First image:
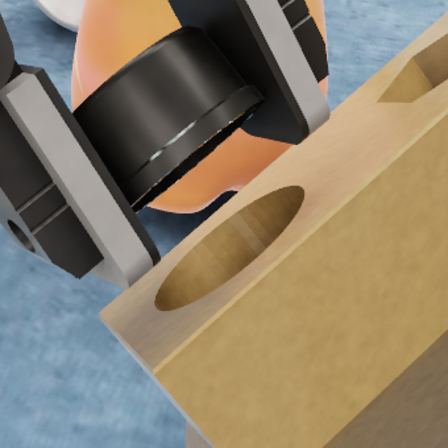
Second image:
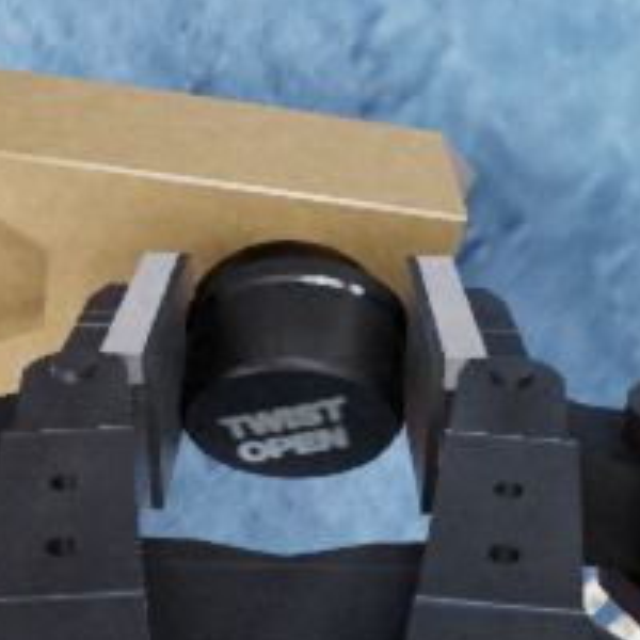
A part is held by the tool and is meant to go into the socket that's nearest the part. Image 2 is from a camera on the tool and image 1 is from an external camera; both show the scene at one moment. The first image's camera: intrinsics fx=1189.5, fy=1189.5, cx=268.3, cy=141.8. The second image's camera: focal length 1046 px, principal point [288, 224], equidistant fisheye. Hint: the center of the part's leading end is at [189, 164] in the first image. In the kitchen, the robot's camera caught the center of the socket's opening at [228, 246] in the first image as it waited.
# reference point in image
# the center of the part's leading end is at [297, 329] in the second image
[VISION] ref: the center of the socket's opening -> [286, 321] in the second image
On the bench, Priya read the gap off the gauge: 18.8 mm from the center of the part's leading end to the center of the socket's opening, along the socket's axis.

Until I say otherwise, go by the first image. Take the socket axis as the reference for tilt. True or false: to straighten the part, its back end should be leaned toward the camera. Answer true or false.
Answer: true

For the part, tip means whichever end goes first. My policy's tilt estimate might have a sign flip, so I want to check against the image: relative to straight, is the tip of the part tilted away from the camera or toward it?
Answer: The tip is tilted toward the camera.

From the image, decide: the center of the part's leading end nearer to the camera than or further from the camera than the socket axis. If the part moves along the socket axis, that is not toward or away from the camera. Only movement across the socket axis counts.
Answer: Nearer

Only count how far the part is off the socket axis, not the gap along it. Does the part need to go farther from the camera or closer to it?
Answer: Farther from the camera, by 13.3 mm.

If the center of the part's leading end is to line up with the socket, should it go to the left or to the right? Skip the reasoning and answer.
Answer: Left

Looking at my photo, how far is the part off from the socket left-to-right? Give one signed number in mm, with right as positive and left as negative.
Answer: +3.5 mm
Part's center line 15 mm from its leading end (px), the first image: [130, 94]
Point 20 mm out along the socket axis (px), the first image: [159, 160]
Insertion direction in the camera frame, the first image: [0.60, 0.77, 0.22]
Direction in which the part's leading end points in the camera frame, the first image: [0.65, 0.76, -0.04]
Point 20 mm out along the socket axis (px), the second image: [290, 403]
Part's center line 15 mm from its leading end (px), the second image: [294, 417]
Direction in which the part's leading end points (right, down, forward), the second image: [0.03, -0.74, 0.67]
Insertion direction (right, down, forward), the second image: [-0.03, -0.55, 0.83]
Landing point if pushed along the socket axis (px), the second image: [292, 255]
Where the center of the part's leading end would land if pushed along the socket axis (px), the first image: [257, 249]

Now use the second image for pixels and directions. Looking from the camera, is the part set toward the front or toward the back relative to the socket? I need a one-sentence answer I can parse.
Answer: It is set toward the front.

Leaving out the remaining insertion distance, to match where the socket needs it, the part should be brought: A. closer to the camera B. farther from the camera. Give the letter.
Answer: B
